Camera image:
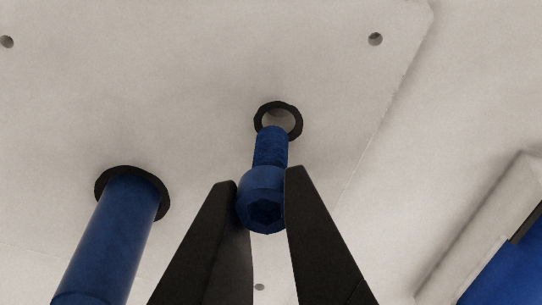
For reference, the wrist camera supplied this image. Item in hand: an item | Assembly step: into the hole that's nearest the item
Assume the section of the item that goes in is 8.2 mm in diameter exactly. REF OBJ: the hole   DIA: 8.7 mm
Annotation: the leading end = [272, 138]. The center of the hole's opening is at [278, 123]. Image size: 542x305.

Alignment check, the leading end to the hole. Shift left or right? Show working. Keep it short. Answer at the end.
Leading end at [272, 138], hole at [278, 123]
Gap along the axis ≈ 4.7 mm
Pushed straight in, it lands at [273, 128]
Its miss has a component of 4.9 px left
Scale that way ≈ 3.88 px/mm
Offset = 4.9 / 3.88 = 1.3 mm
So: Right
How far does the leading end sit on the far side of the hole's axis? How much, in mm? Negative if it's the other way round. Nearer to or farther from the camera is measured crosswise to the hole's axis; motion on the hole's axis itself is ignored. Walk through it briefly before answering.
Leading end at [272, 138], hole at [278, 123]
Gap along the axis ≈ 4.7 mm
Pushed straight in, it lands at [273, 128]
Its miss has a component of 5.5 px away from the camera
Scale that way ≈ 3.3 px/mm
Offset = 5.5 / 3.3 = 1.7 mm
So: 1.7
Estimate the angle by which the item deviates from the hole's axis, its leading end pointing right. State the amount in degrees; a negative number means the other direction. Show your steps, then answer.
Leading end at [272, 138]
20 mm back along its center line: [267, 187]
If it were straight, that would be at [268, 187]
The difference has a component of 1.4 px left
At about 4.53 px/mm, that's 1.4 / 4.53 = 0.3 mm
Its back end leans asin(0.3 / 20) = 1° that way, so its leading end points right
So: 1
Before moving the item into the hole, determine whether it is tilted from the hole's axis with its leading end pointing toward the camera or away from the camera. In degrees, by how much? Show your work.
If it were straight, the item would be seen about 33° from end-on
It's seen about 33° from end-on
Its back end leans 33 - 33 = 0°
So: 0 deg
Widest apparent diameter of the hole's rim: 34 px
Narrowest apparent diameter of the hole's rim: 29 px
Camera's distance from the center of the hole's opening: 13.8 cm
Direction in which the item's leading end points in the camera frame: [0.06, -0.56, 0.82]
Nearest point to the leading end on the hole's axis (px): [277, 133]
